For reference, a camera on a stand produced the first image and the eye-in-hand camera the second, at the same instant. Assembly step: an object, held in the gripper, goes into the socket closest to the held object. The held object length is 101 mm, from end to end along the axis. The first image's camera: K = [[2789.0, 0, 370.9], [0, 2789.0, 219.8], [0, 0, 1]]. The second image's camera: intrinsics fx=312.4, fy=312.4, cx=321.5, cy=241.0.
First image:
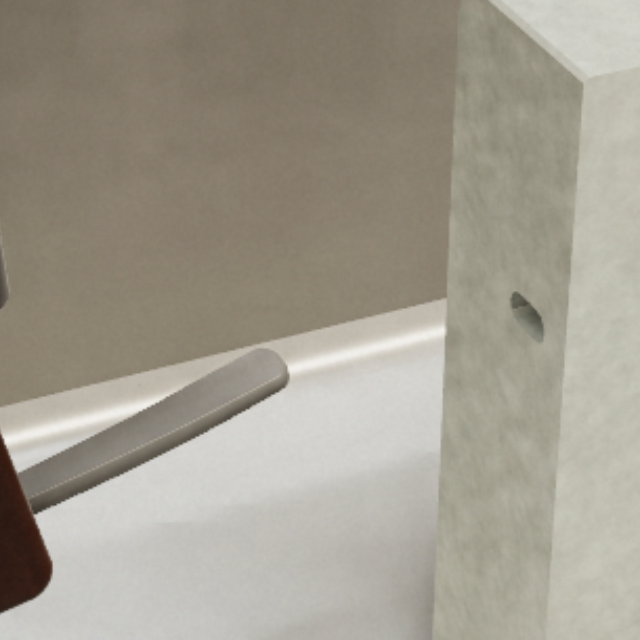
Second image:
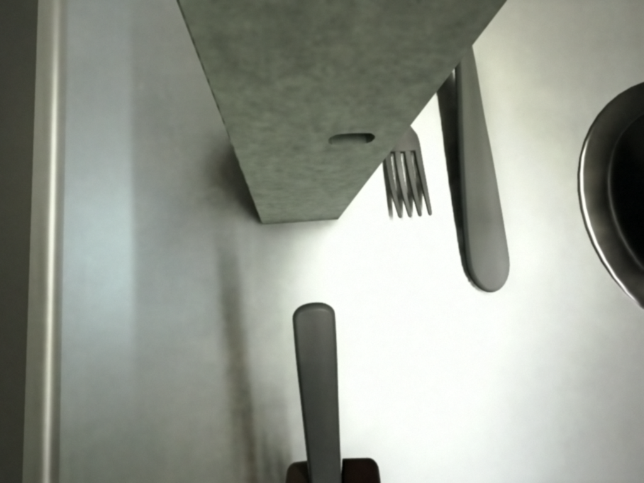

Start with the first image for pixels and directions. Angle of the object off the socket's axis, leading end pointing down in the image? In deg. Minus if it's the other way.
-14.2

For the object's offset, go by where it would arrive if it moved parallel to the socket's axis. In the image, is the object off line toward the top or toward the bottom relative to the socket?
Toward the top

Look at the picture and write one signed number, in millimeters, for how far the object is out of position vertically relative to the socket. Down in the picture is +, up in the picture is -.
-1.8 mm

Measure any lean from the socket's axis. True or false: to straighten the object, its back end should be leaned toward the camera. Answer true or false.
true

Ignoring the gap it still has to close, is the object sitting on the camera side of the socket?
No
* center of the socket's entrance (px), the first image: (527, 316)
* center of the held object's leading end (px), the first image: (283, 361)
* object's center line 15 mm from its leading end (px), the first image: (165, 425)
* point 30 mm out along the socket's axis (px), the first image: (283, 378)
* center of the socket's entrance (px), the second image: (351, 139)
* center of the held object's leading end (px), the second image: (313, 303)
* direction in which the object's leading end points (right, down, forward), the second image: [-0.06, -0.98, -0.17]
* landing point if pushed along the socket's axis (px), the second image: (299, 151)
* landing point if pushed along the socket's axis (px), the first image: (490, 309)

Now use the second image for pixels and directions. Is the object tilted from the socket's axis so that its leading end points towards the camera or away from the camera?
towards

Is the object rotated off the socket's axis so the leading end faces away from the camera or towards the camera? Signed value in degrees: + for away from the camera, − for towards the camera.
-17.4
